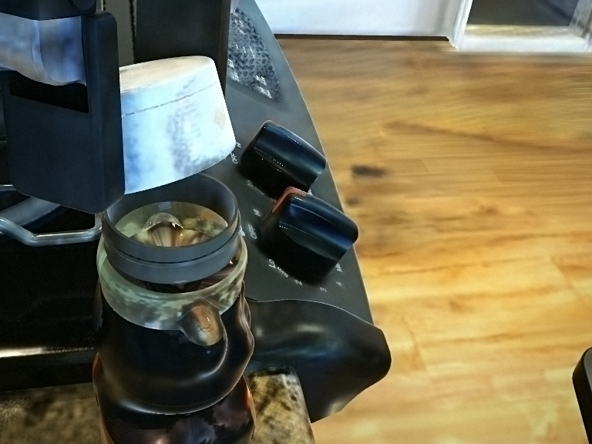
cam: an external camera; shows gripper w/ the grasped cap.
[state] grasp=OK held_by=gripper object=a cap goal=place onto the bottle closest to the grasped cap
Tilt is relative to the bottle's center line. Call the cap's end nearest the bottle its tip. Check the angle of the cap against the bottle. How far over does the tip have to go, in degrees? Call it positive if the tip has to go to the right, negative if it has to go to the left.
-13°

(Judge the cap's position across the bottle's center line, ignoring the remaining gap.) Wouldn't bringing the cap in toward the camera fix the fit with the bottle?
No

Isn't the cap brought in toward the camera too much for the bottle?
Yes

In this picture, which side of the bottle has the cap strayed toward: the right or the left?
It has strayed toward the left.

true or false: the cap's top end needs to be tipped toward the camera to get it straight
true

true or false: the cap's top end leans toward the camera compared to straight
false

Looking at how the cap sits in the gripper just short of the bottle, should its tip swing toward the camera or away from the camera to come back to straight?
Its tip should swing 19° away from the camera.
